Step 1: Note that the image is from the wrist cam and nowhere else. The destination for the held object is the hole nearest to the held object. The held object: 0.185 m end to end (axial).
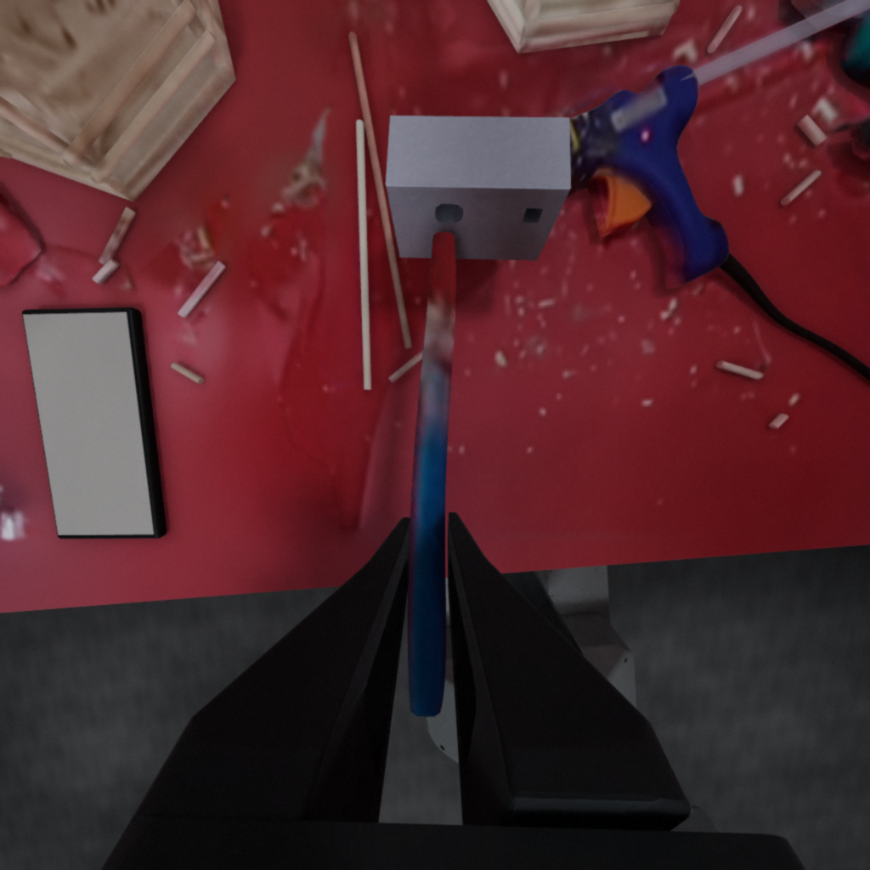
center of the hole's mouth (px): (449, 214)
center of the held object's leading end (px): (443, 239)
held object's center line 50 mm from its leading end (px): (439, 348)
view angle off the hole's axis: 45 deg
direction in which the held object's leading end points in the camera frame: [0.04, -0.99, 0.13]
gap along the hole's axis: 5.7 mm
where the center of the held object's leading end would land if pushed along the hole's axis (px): (444, 227)
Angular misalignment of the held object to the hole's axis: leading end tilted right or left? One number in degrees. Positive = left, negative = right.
0
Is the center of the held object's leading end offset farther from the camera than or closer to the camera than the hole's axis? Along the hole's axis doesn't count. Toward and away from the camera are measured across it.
farther
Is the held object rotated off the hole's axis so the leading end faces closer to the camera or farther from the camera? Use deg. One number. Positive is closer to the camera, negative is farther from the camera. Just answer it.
0
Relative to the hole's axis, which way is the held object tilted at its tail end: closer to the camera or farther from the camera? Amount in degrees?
0 deg
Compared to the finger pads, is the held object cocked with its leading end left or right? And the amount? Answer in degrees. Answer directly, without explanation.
right, 1 deg
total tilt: 0 deg
